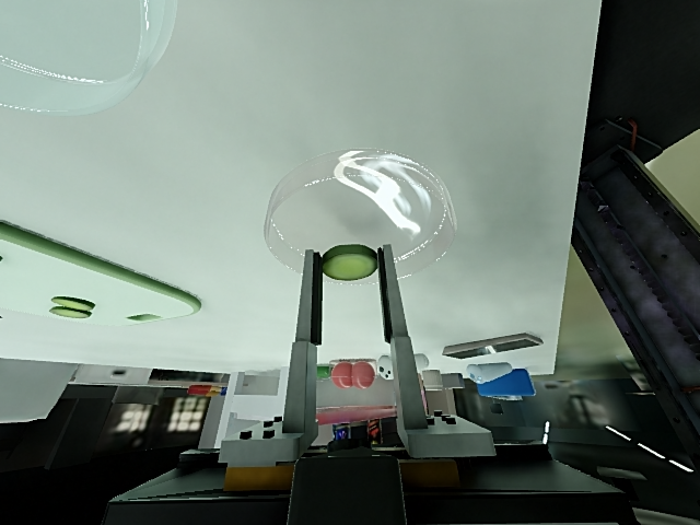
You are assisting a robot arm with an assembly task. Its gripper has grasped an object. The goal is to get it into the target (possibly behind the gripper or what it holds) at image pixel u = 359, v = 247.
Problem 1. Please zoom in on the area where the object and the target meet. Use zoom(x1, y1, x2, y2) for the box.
zoom(130, 0, 540, 410)
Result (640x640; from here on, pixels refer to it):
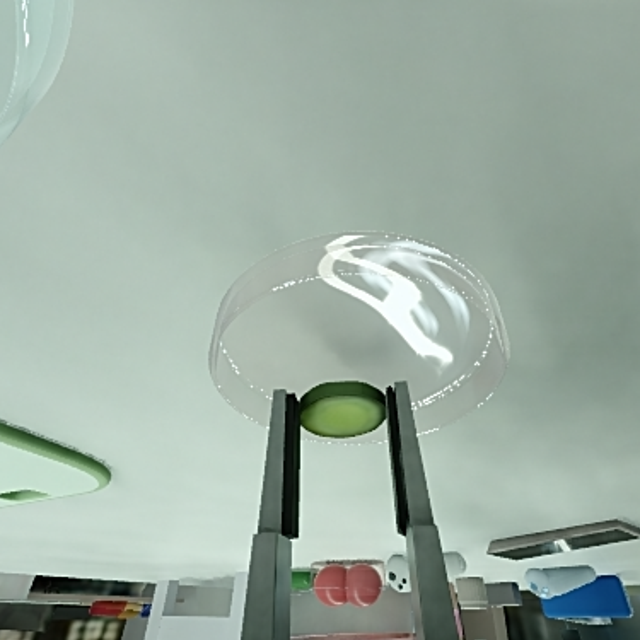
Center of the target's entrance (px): (357, 386)
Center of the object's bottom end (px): (342, 405)
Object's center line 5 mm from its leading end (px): (343, 417)
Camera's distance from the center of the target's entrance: 13.8 cm
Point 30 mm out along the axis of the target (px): (359, 462)
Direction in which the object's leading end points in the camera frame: [-0.03, -0.85, 0.52]
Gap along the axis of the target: 7.6 mm
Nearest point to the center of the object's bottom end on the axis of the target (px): (358, 404)
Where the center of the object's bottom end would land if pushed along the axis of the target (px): (342, 388)
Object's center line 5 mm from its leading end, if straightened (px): (342, 418)
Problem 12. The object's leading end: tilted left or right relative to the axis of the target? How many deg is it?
Left, 2°
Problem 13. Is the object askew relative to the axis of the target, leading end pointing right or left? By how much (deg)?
Left, 2°
